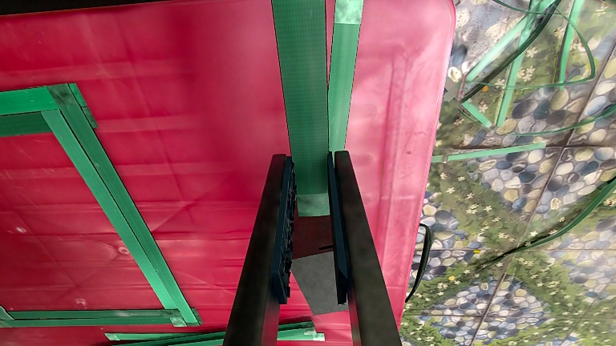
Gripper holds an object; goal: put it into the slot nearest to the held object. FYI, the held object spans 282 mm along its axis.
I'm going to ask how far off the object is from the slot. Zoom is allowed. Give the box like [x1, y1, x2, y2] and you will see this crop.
[240, 130, 440, 330]
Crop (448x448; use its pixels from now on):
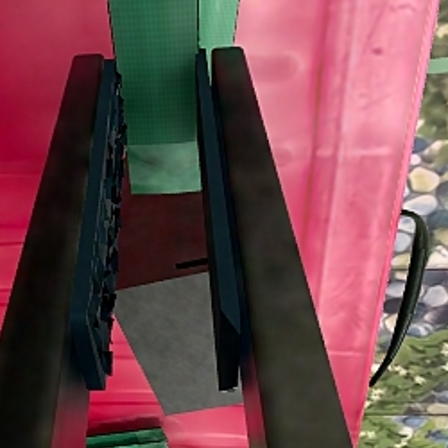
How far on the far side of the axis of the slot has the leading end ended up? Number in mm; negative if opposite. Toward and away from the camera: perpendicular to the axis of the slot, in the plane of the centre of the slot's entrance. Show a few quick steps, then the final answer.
Leading end at (167,191), slot at (207,260)
Gap along the axis ≈ 25.6 mm
Pushed straight in, it lands at (198,273)
Its miss has a component of 8.9 px toward the camera
Scale that way ≈ 3.02 px/mm
Offset = 8.9 / 3.02 = 2.9 mm
Final answer: -2.9
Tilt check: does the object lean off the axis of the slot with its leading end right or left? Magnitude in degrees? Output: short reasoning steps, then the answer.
Leading end at (167,191)
30 mm back along its center line: (158,75)
If it were straight, that would be at (121,72)
The difference has a component of 33.3 px right
At about 5.24 px/mm, that's 33.3 / 5.24 = 6.4 mm
Its back end leans asin(6.4 / 30) = 12° that way, so its leading end points left
Final answer: 12° left
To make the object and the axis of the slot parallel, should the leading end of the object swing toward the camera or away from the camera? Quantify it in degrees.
10° toward
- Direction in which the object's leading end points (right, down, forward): [0.07, 0.82, 0.57]
